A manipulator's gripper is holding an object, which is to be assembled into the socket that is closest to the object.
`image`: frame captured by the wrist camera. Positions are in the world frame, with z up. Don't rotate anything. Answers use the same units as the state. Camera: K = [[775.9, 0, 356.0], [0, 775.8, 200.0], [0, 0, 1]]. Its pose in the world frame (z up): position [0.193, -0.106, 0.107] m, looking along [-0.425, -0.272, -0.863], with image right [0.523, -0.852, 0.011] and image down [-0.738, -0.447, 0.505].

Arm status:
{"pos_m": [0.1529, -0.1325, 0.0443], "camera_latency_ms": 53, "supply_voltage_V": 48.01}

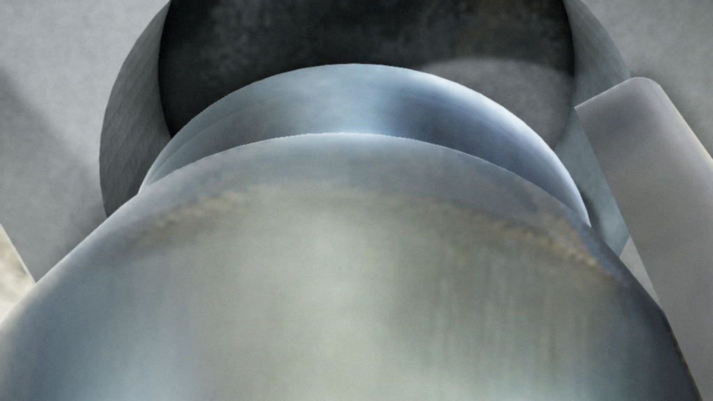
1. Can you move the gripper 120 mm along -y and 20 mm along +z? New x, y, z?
[0.1529, -0.2525, 0.0643]
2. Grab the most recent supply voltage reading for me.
48.01 V
